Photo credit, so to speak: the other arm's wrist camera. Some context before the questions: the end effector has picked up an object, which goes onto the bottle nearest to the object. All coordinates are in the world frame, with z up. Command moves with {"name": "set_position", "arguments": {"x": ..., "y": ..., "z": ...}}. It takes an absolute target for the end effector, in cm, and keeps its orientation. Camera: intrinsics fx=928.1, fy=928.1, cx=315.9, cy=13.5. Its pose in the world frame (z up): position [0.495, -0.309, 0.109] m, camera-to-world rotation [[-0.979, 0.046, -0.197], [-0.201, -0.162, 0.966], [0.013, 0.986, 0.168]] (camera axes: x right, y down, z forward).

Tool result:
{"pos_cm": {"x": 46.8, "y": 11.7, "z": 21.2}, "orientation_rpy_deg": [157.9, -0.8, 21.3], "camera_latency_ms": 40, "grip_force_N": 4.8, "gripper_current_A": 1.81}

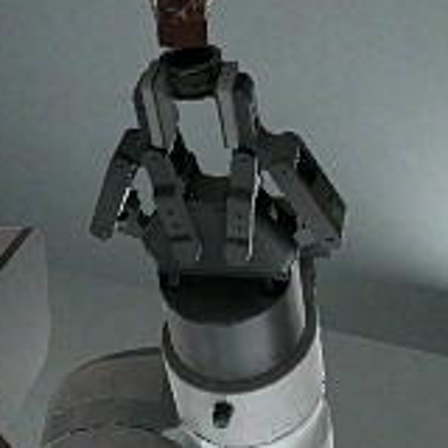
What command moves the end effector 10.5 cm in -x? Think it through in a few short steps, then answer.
Now at {"x": 46.8, "y": 11.7, "z": 21.2}
Move by {"x": -10.5, "y": 0.0, "z": 0.0}
x: 46.8 - 10.5 = 36.3
y: 11.7 + 0.0 = 11.7
z: 21.2 + 0.0 = 21.2
=> {"name": "set_position", "arguments": {"x": 36.3, "y": 11.7, "z": 21.2}}
